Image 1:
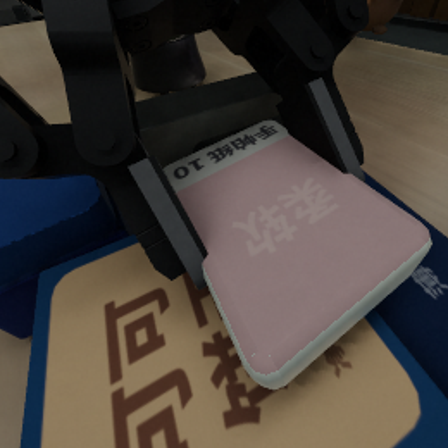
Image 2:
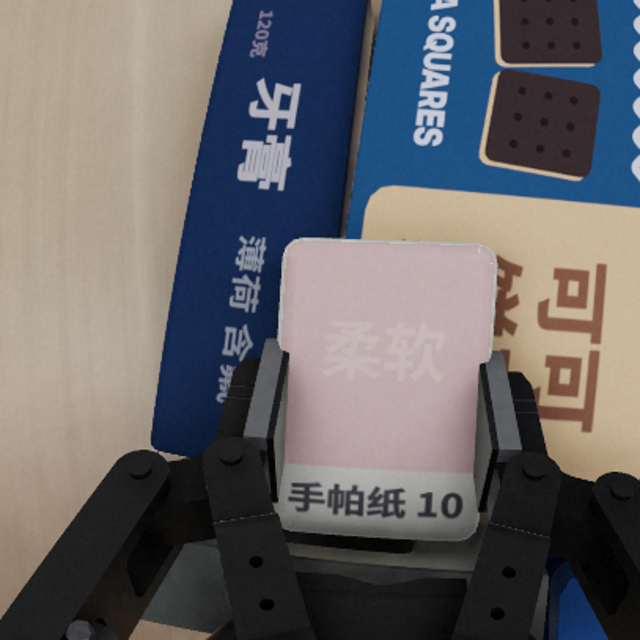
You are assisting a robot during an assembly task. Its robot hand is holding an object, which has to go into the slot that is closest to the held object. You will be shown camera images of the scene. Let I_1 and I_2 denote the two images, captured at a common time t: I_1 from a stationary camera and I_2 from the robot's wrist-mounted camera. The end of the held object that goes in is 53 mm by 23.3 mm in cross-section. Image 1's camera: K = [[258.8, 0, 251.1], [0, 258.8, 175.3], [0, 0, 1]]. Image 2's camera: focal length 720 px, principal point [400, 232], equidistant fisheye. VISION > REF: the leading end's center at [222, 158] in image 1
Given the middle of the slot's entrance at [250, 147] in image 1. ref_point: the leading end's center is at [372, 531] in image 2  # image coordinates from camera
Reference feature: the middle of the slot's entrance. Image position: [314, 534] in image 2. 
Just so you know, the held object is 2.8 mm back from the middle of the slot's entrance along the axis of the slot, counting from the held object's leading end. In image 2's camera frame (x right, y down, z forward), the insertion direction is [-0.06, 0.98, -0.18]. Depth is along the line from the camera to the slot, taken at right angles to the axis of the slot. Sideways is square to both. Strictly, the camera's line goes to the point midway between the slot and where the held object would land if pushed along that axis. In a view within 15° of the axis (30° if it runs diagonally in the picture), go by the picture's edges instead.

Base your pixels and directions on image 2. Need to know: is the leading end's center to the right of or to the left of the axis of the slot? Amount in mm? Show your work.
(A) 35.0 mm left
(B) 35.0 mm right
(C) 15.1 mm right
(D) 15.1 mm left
Leading end at [372, 531], slot at [314, 534]
Gap along the axis ≈ 2.8 mm
Pushed straight in, it lands at [371, 541]
Its miss has a component of 57.3 px to the right
Scale that way ≈ 3.79 px/mm
Offset = 57.3 / 3.79 = 15.1 mm
Final answer: C
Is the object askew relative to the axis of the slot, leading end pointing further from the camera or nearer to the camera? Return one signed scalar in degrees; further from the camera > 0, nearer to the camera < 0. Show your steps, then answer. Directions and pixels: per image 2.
If it were straight, the object would be seen about 77° from end-on
It's seen about 78° from end-on
Its back end leans 78 - 77 = 1° further from the camera, so its leading end points nearer to the camera
Final answer: -1
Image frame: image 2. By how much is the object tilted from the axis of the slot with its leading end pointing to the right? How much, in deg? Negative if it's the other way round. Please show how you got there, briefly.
Leading end at [372, 531]
50 mm back along its center line: [385, 343]
If it were straight, that would be at [383, 343]
The difference has a component of 1.4 px to the right
At about 3.83 px/mm, that's 1.4 / 3.83 = 0.4 mm
Its back end leans asin(0.4 / 50) = 0° that way
Final answer: 0
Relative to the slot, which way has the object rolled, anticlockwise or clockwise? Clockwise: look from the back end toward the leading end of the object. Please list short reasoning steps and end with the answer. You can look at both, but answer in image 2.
Across its leading end, its midline runs from [278, 523] to [465, 535]
Matched to the slot, that would run from [280, 521] to [466, 538]
So it's rolled about 7° anticlockwise
Final answer: anticlockwise
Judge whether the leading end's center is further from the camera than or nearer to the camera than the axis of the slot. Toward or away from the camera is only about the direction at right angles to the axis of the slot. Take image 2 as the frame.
nearer
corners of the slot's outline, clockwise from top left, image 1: [190, 144], [299, 108], [295, 150], [200, 188]
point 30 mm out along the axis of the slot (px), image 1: [289, 185]
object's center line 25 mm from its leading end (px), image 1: [251, 194]
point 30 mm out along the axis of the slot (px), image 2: [321, 425]
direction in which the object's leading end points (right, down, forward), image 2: [-0.07, 0.98, -0.20]
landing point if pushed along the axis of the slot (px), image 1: [220, 155]
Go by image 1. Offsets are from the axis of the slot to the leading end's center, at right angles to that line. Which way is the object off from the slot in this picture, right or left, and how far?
Left, 12.6 mm
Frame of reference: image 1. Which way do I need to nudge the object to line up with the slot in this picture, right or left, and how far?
Right, 12.6 mm
